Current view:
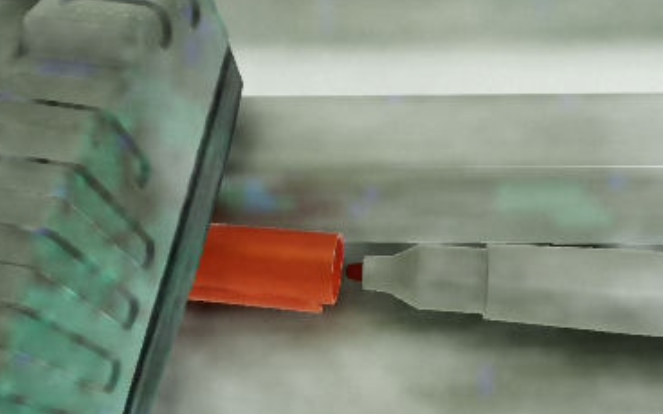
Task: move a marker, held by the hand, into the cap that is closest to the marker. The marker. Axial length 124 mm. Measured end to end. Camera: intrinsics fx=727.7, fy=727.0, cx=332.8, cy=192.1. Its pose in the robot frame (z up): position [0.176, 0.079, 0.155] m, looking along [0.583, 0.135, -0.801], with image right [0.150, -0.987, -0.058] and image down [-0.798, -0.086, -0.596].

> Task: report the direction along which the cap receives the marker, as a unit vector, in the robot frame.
[0.00, 1.00, -0.01]
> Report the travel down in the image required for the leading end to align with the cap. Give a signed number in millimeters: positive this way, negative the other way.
-0.4
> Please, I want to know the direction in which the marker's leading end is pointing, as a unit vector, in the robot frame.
[-0.02, 1.00, -0.03]
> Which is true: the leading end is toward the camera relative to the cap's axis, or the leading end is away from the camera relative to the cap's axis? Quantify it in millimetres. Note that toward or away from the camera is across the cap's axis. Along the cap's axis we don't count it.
Can't tell exactly from this view: somewhere between 9.0 mm toward and 4.0 mm away. I'd look again from closer, or from another side.
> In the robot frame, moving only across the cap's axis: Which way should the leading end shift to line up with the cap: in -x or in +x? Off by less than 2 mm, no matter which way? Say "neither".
neither
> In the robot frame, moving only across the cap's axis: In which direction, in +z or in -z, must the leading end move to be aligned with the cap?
-z
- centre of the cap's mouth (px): (336, 268)
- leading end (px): (345, 271)
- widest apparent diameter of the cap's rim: 63 px
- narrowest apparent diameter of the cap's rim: 8 px
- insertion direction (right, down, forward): [-0.99, -0.08, 0.15]
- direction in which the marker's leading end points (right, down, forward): [-0.99, -0.06, 0.15]
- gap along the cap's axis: 2.2 mm
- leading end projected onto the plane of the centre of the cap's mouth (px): (335, 270)
